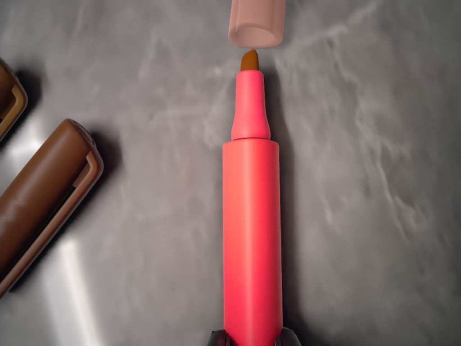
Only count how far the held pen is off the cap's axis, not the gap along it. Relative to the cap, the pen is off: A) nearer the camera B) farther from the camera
A
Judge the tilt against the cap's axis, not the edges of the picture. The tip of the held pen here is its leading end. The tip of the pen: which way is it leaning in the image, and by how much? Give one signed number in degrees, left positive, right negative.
6°
